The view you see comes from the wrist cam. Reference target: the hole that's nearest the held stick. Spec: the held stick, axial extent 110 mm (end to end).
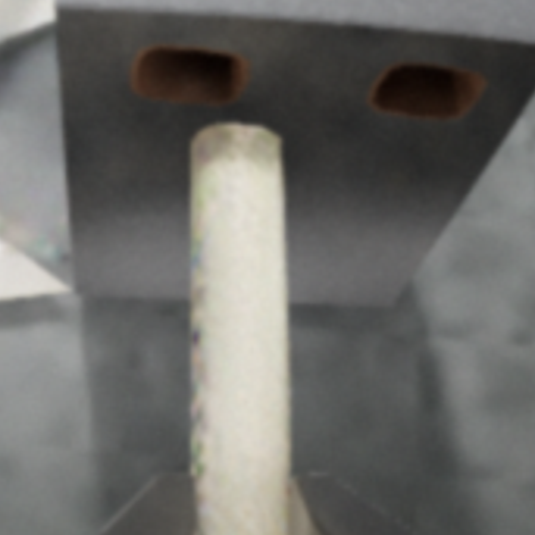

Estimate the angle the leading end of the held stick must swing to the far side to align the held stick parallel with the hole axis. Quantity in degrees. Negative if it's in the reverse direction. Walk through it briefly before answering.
Leading end at x=235, y=135
30 mm back along its center line: x=239, y=365
If it were straight, that would be at x=238, y=358
The difference has a component of 8.5 px to the far side
At about 2.79 px/mm, that's 8.5 / 2.79 = 3.0 mm
Its back end leans asin(3.0 / 30) = 6° that way, so its leading end points to the near side
=> 6
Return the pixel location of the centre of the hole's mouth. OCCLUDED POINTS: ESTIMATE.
x=189, y=76
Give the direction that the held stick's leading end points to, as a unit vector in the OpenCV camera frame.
[0.00, -0.96, 0.28]
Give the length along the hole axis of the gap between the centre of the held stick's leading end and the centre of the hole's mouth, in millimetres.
8.1 mm
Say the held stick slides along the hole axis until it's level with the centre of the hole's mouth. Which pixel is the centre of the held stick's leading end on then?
x=233, y=84
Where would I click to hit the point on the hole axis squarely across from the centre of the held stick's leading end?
x=189, y=128
